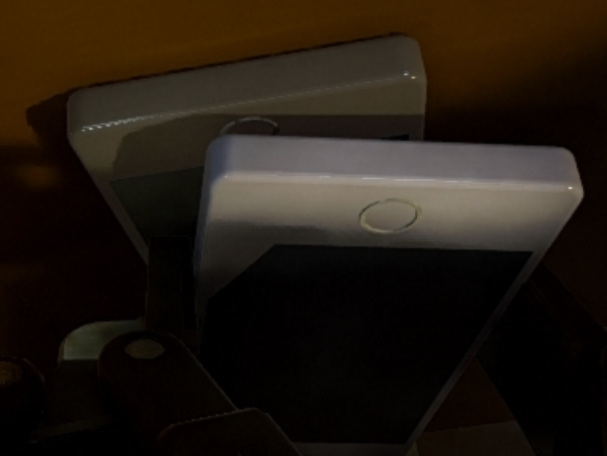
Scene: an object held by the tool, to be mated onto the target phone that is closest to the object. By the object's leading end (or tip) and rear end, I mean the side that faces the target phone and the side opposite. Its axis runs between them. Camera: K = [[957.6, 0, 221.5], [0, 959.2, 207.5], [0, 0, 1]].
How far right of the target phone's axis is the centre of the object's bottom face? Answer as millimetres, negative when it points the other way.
6.3
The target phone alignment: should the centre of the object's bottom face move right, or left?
left
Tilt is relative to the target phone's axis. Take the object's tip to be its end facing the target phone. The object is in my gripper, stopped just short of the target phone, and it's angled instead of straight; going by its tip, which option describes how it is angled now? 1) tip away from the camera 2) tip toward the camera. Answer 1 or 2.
1
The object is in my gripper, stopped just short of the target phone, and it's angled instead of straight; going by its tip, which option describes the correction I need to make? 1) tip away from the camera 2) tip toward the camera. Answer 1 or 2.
2
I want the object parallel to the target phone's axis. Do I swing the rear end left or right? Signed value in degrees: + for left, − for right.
-3
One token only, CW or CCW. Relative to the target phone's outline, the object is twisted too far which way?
CW
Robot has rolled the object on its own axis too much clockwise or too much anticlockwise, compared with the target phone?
clockwise
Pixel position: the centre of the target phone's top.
(281, 250)
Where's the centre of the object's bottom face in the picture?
(325, 324)
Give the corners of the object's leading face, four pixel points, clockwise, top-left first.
(208, 126), (580, 145), (393, 438), (169, 434)
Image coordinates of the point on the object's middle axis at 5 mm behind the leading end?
(328, 348)
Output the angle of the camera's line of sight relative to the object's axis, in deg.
62°
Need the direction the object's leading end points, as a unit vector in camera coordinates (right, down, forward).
[-0.01, -0.82, 0.57]
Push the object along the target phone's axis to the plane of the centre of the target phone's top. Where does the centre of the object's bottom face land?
(314, 246)
